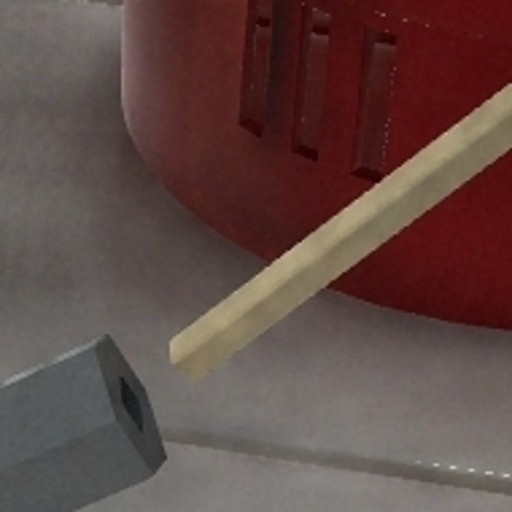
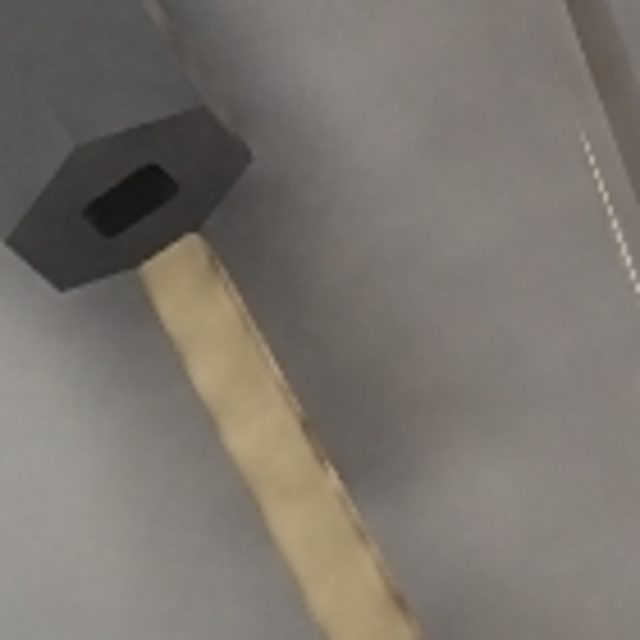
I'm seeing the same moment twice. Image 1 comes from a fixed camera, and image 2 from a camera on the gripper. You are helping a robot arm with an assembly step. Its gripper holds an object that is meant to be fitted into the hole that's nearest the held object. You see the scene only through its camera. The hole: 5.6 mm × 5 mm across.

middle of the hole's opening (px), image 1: (131, 404)
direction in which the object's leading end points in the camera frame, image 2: [-0.40, -0.65, 0.65]
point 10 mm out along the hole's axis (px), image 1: (217, 366)
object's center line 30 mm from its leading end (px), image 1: (408, 192)
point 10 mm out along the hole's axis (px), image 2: (204, 324)
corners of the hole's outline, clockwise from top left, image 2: (76, 211), (152, 158), (183, 190), (108, 242)

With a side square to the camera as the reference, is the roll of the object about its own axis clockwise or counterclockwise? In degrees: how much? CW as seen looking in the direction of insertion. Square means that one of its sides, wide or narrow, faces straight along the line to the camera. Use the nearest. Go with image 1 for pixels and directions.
Hard to tell from this view: probably between 24° counterclockwise and 54° counterclockwise. A closer look or another angle would help.
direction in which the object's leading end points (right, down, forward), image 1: [-0.76, 0.56, 0.32]
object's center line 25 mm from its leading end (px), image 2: (329, 552)

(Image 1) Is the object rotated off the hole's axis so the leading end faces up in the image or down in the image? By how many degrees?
down, 12°

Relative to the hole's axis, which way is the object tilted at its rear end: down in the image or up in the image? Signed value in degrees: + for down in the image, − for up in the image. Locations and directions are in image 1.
-12
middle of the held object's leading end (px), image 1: (182, 361)
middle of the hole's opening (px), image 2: (130, 200)

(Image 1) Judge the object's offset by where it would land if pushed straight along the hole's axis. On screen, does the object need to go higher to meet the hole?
No

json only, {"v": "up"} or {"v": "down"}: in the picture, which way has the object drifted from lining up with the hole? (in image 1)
{"v": "up"}

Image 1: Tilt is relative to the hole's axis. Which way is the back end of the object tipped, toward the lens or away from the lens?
Toward the lens
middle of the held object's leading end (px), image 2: (179, 267)
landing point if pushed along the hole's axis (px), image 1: (122, 388)
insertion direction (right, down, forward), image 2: [-0.49, -0.76, 0.43]

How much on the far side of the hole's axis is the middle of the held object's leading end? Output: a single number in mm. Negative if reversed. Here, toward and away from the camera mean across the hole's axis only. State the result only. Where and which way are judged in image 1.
-0.5
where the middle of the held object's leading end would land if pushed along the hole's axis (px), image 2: (127, 182)
